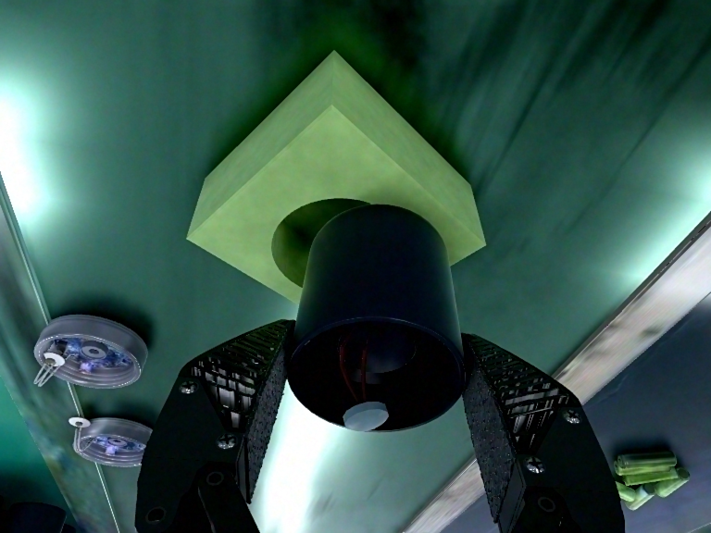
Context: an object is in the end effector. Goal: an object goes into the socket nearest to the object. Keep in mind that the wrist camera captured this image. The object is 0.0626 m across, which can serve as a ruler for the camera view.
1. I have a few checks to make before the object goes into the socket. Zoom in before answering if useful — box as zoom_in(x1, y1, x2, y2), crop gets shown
zoom_in(200, 103, 630, 533)
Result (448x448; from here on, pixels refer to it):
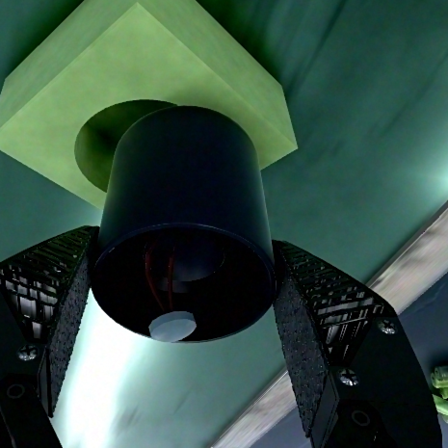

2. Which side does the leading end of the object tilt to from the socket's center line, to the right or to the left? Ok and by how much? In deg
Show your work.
Leading end at (185, 164)
50 mm back along its center line: (183, 249)
If it were straight, that would be at (190, 261)
The difference has a component of 7.2 px to the left
At about 2.71 px/mm, that's 7.2 / 2.71 = 2.7 mm
Its tail end leans asin(2.7 / 50) = 3° that way, so its leading end points to the right
=> 3° right

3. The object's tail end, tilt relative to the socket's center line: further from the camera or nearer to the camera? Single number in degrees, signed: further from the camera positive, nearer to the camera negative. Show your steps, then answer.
If it were straight, the object would be seen about 46° from end-on
It's seen about 38° from end-on
Its tail end leans 46 - 38 = 8° nearer to the camera, so its leading end points further from the camera
=> -8

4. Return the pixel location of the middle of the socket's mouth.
(146, 155)

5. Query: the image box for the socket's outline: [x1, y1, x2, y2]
[74, 99, 219, 201]

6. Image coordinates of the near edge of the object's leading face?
(186, 103)

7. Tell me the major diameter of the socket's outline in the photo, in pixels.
145

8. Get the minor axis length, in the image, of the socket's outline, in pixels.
102

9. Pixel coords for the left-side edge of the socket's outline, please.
(74, 157)

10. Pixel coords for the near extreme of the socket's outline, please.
(143, 99)

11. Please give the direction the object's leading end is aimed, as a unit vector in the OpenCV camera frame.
[0.05, -0.62, 0.78]

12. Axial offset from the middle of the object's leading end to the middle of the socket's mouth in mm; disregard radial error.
5.0 mm

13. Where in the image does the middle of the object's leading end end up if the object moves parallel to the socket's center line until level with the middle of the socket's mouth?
(185, 156)
